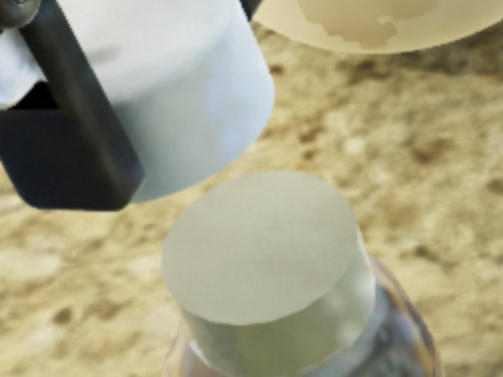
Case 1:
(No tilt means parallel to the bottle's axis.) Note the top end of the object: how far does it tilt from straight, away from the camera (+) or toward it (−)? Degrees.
9°

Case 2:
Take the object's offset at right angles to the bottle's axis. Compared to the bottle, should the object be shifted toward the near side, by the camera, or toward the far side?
Toward the near side, 2.7 mm.

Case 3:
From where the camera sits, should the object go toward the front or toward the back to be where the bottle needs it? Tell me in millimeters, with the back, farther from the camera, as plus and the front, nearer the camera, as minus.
-2.7 mm

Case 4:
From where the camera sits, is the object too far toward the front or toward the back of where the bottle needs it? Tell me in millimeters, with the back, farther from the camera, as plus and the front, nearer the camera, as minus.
+2.7 mm

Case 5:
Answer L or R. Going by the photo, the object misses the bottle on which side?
L

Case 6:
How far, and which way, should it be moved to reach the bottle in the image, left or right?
9.2 mm right
